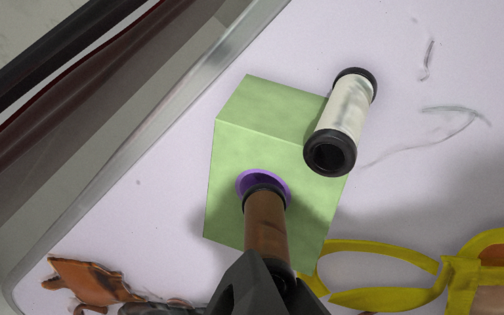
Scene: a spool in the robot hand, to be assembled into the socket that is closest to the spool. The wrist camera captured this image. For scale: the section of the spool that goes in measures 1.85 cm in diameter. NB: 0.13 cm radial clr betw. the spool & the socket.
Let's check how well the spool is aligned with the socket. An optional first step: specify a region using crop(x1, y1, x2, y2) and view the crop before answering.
crop(140, 150, 300, 310)
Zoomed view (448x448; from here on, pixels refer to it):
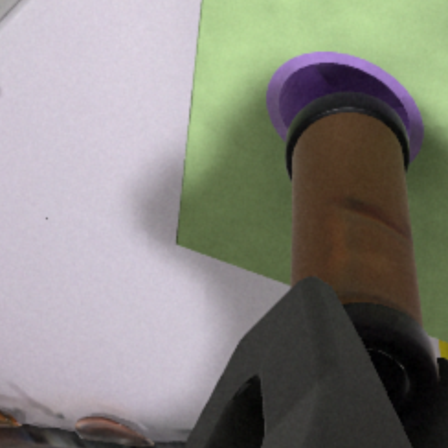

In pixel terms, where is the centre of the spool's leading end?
(346, 144)

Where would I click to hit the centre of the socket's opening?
(343, 117)

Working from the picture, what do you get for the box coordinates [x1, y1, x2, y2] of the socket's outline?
[278, 62, 410, 169]

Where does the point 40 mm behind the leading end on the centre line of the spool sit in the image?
(357, 305)

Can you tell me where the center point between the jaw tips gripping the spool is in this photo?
(349, 353)

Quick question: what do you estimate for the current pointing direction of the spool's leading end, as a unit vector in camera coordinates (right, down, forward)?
[-0.01, -0.42, 0.91]

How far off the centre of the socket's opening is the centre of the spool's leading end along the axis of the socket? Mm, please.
5.3 mm

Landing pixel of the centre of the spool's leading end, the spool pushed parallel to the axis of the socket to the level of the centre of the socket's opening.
(356, 121)

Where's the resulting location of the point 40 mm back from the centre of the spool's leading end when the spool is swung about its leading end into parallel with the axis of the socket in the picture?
(253, 347)

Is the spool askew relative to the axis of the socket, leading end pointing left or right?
Left

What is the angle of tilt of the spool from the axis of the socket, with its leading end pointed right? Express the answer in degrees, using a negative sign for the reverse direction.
-13.8

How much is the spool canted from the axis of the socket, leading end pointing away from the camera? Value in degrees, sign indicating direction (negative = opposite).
19.2

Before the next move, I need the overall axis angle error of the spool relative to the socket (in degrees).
23.5°
